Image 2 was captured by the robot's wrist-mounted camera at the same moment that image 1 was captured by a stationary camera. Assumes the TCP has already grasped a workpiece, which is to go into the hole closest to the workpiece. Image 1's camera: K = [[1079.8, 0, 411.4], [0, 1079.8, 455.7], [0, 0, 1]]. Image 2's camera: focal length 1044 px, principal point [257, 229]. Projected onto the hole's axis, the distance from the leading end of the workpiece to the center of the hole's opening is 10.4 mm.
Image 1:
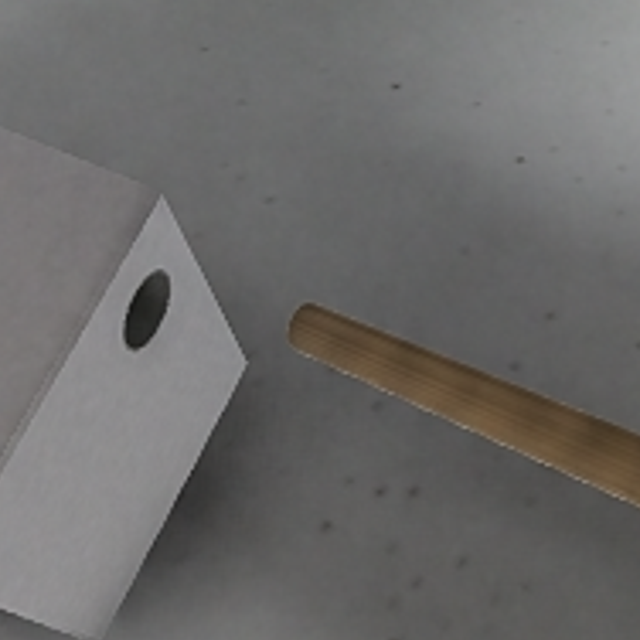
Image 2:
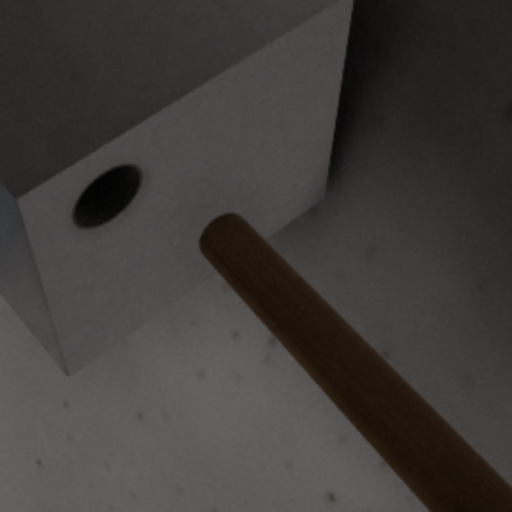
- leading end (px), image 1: [294, 322]
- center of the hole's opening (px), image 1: [147, 311]
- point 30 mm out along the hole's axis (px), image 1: [486, 453]
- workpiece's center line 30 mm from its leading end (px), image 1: [629, 466]
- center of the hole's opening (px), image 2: [107, 197]
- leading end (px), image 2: [215, 227]
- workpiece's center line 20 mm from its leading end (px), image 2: [395, 419]
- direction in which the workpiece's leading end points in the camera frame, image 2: [-0.64, -0.67, 0.38]
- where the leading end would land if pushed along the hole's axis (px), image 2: [133, 142]
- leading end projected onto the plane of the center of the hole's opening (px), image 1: [185, 277]
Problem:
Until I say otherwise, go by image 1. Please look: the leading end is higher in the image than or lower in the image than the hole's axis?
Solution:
higher
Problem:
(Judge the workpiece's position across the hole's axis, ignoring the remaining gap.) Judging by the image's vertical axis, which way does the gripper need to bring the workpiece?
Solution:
Down
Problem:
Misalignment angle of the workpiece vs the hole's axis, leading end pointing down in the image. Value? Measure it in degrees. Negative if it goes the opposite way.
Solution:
-1
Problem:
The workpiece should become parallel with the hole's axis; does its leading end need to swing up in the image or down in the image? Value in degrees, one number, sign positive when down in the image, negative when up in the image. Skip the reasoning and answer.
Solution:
1
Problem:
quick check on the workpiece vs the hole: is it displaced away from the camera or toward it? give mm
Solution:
away from the camera, 4.4 mm
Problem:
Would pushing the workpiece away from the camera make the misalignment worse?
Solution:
Yes
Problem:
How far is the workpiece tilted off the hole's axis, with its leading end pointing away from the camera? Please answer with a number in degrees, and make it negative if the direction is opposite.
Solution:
0
